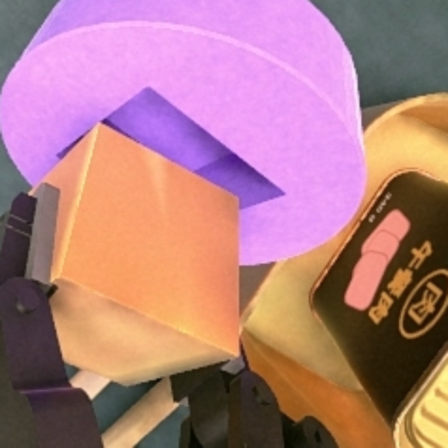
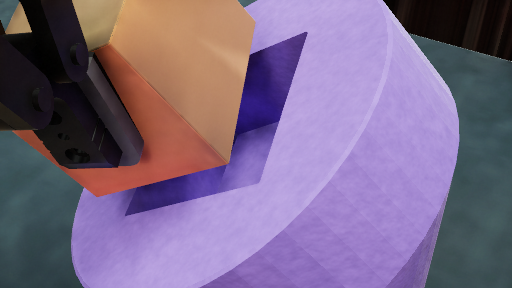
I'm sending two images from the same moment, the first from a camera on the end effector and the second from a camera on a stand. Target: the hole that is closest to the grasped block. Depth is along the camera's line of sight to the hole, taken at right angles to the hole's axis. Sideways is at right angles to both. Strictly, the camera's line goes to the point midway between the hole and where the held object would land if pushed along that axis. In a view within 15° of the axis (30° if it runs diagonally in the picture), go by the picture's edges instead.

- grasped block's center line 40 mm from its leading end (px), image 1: [109, 313]
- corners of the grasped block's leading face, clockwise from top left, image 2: [136, 67], [257, 20], [229, 164], [95, 201]
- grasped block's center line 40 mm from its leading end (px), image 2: [85, 26]
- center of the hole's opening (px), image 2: [216, 125]
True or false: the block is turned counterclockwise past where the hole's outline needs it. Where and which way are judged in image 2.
True
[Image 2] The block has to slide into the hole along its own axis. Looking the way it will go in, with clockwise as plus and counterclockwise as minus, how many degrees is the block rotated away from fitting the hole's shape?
-4°
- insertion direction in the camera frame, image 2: [0.61, 0.61, 0.51]
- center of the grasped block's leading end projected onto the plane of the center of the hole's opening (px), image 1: [132, 178]
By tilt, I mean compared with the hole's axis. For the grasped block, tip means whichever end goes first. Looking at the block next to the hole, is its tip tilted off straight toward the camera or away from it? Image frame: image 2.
Its tip is tilted off away from the camera.
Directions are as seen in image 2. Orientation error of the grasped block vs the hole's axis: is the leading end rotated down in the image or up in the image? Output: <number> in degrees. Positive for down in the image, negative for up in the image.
-1
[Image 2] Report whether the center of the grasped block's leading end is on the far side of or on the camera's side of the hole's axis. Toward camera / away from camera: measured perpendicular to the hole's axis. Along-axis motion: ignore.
far side
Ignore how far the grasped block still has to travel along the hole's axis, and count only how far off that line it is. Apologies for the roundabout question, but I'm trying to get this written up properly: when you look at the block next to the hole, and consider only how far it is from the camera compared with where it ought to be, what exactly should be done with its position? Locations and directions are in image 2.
Move it closer to the camera
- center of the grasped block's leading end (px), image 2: [177, 110]
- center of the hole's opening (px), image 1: [162, 173]
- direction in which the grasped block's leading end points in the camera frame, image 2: [0.56, 0.54, 0.62]
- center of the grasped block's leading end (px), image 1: [127, 194]
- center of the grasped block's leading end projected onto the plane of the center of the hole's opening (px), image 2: [192, 124]
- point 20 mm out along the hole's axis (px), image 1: [148, 224]
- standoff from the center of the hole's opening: 0.71 cm
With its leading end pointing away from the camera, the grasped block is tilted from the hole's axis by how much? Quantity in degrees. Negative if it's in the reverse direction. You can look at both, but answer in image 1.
2
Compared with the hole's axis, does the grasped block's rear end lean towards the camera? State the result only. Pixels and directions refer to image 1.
yes
